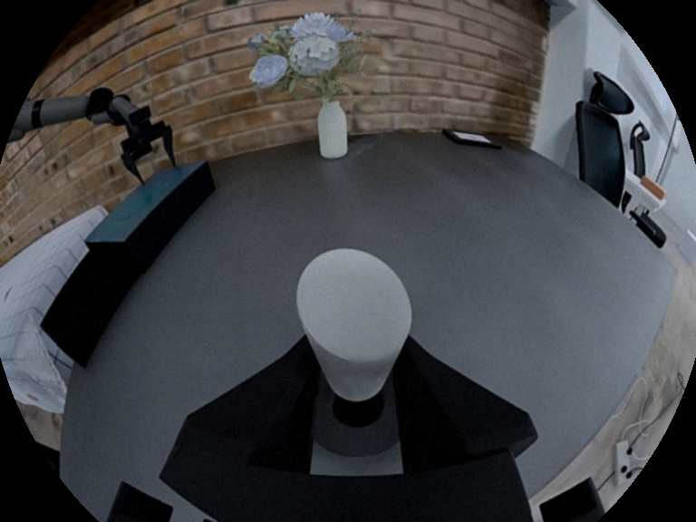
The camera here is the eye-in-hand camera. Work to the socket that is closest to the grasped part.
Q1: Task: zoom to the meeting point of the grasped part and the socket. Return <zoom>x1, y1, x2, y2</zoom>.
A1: <zoom>190, 140, 510, 460</zoom>
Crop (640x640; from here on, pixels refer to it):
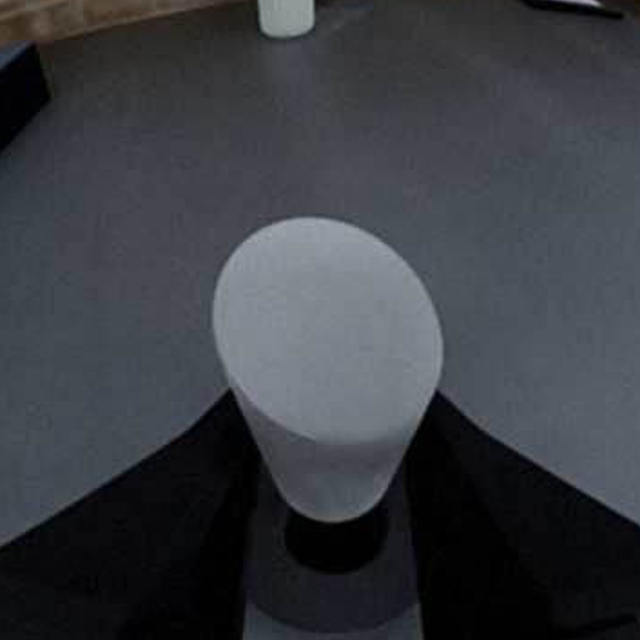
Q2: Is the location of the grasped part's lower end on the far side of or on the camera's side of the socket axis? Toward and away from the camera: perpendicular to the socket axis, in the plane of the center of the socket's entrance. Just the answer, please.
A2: Far side
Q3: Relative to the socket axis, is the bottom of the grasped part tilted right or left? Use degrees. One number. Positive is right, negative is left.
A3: 0
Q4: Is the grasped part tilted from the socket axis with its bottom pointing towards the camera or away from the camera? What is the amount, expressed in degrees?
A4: 6° away
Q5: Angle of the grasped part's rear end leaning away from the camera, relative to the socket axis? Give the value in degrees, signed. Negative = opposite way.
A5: -6
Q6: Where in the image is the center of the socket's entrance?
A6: [334, 521]
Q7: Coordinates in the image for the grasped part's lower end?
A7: [332, 466]
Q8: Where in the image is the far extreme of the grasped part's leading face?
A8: [331, 413]
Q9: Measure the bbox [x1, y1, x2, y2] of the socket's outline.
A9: [278, 471, 389, 573]
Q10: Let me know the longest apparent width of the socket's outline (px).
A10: 111
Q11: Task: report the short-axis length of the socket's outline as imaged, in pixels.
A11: 101
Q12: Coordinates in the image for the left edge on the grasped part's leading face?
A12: [274, 466]
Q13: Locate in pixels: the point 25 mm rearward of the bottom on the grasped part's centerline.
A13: [332, 442]
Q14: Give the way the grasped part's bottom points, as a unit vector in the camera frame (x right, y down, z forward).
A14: [0.03, 0.64, 0.77]
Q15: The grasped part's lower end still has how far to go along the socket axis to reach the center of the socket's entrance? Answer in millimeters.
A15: Hard to tell when looking along the axis: probably 12 to 29 mm. A look from the side would settle it.
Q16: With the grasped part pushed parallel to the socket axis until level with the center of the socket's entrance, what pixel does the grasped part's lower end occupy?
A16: [332, 486]
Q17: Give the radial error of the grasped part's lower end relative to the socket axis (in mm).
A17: 12.2
